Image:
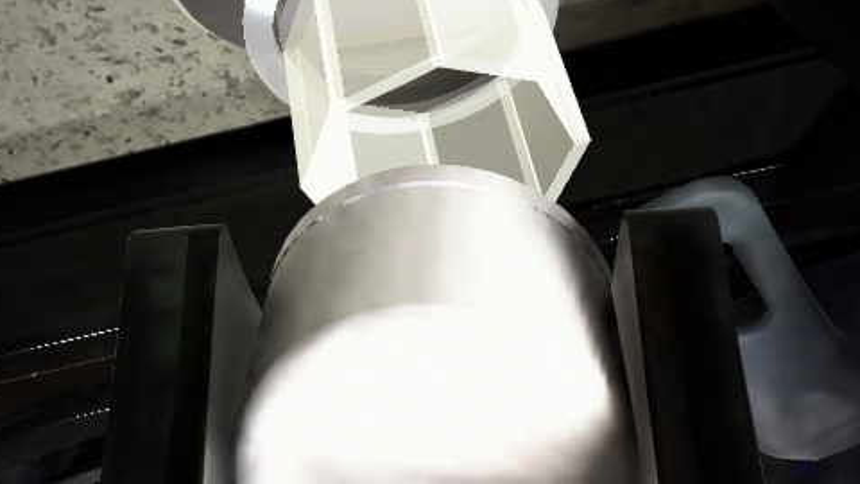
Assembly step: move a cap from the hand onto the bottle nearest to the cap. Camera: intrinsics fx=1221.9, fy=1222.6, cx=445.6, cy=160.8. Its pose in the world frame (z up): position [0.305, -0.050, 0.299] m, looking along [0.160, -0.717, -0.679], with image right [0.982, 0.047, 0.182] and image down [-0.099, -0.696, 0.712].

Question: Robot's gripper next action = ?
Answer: Swing the cap's tail end 8 deg right and 22 deg away from the camera, pivoting on its leading end. Move the cap 3.7 mm right and 8.6 mm towards the camera. Then push it straight on.

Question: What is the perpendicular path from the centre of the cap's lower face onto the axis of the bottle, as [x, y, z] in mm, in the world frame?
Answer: [1.9, 9.2, 0.0]

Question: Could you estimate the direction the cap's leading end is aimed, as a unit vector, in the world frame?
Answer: [0.21, -0.33, -0.92]

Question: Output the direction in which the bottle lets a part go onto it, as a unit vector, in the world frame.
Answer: [0.00, 0.00, -1.00]

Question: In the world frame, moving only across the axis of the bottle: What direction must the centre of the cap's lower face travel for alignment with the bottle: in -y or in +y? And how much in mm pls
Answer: +y, 9.2 mm

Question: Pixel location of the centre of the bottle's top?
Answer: [448, 165]

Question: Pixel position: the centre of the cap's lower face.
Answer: [443, 316]

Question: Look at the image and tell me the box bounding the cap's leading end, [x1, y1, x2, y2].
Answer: [269, 159, 618, 454]

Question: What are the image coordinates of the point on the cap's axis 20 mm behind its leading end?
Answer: [436, 464]

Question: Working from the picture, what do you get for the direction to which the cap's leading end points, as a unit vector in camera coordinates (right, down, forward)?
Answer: [0.02, -0.44, 0.90]

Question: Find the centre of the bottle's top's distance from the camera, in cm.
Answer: 11.0 cm

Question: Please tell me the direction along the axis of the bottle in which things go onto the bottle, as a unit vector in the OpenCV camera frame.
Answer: [-0.18, -0.71, 0.68]

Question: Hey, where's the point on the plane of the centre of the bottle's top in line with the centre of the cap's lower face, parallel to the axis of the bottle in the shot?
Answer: [424, 234]

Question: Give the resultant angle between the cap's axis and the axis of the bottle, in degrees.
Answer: 23 deg
